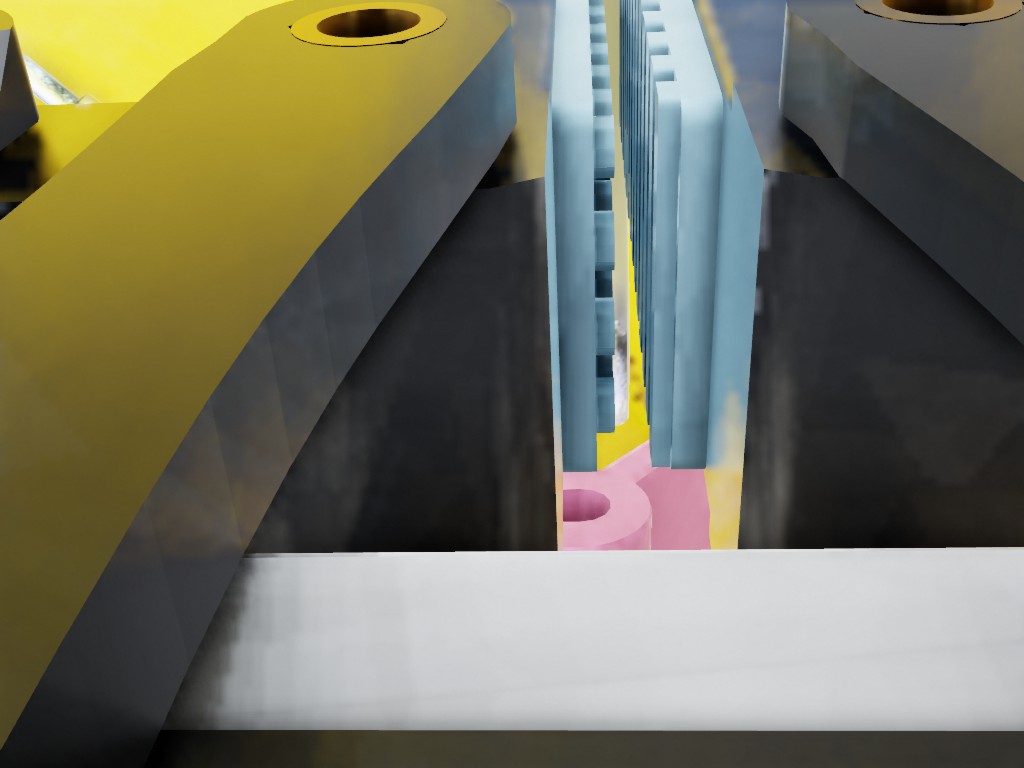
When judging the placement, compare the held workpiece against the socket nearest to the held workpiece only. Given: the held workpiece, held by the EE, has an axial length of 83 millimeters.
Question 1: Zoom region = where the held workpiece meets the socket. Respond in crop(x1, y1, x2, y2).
crop(320, 110, 860, 650)
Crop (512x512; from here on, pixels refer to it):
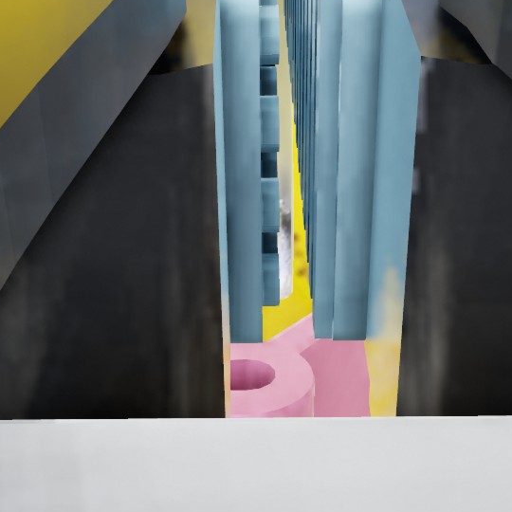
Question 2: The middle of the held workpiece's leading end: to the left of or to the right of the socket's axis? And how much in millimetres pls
right, 4.8 mm
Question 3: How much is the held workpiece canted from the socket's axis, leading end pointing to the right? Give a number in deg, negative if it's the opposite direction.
0
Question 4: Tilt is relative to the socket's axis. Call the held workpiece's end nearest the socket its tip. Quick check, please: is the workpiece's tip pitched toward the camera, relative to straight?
No
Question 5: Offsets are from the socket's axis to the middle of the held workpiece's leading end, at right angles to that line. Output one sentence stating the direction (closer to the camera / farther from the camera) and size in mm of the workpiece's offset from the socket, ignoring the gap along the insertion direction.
The workpiece is 3.3 mm closer to the camera.
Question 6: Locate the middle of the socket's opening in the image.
(240, 374)
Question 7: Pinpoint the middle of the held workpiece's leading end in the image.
(278, 293)
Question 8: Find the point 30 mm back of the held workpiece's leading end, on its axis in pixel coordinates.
(281, 61)
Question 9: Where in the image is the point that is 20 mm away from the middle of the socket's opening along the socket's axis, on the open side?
(239, 233)
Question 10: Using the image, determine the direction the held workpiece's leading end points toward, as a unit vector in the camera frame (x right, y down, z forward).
[0.04, 0.84, 0.54]
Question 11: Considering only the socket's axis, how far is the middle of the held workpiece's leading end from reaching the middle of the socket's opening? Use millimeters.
13.5 mm
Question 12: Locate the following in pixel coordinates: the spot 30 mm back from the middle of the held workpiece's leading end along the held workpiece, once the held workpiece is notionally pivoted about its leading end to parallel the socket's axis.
(281, 50)
